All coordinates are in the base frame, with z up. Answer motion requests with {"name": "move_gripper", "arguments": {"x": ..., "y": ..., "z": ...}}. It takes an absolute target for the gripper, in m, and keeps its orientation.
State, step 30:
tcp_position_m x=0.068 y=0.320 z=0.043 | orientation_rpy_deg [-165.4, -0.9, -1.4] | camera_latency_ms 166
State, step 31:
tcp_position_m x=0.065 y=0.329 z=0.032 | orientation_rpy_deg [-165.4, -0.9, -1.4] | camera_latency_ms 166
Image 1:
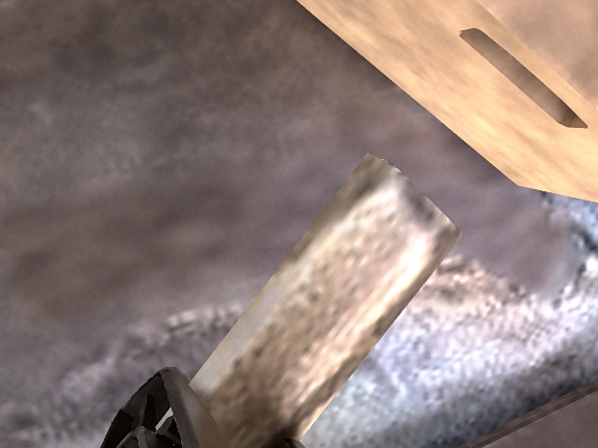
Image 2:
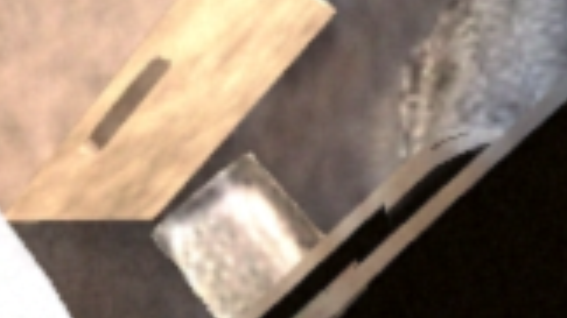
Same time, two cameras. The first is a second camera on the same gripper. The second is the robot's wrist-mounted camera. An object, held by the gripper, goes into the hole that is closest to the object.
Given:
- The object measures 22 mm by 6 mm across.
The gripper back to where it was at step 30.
{"name": "move_gripper", "arguments": {"x": 0.068, "y": 0.320, "z": 0.043}}

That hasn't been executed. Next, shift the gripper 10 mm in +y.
{"name": "move_gripper", "arguments": {"x": 0.065, "y": 0.339, "z": 0.032}}
